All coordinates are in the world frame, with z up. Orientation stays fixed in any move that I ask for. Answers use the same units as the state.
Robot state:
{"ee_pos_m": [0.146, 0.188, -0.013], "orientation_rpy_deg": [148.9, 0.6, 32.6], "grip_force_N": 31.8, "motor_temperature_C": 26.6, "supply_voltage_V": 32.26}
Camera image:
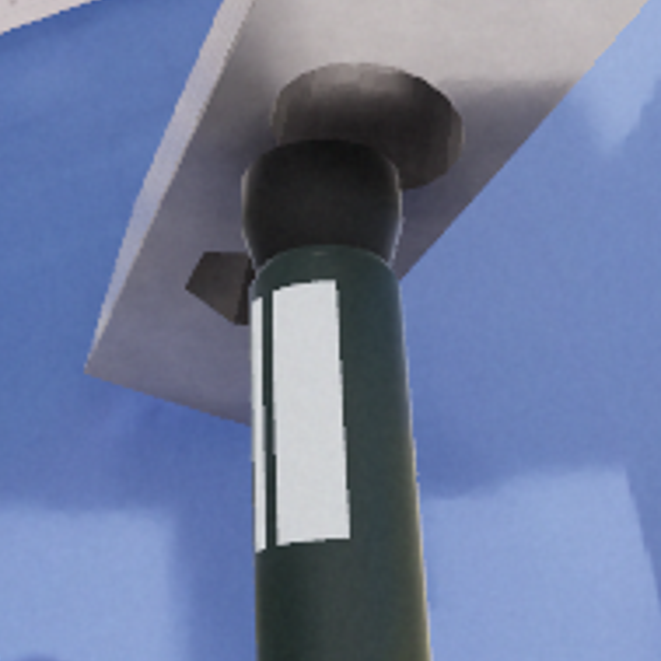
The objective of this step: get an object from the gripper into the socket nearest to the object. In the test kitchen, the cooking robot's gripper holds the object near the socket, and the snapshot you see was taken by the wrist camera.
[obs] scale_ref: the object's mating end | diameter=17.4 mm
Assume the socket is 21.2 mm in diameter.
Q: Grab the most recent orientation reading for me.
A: [148.9, 0.6, 32.6]

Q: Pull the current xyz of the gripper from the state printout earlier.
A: [0.146, 0.188, -0.013]
